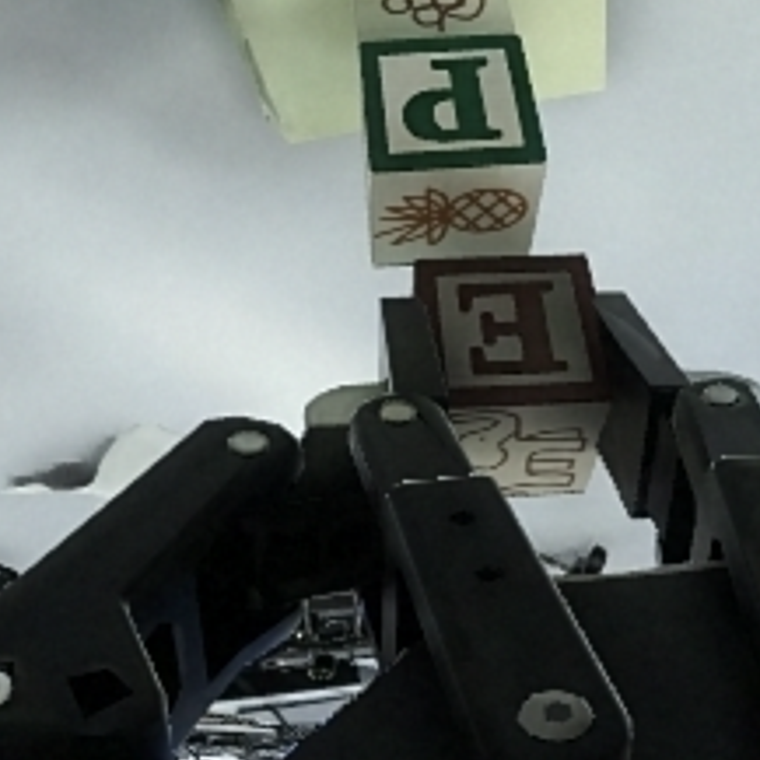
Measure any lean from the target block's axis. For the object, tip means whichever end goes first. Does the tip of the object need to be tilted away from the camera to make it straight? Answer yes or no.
no

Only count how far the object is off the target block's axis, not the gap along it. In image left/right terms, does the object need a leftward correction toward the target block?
Yes

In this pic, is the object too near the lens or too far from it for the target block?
Too far

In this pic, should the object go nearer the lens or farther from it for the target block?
Nearer
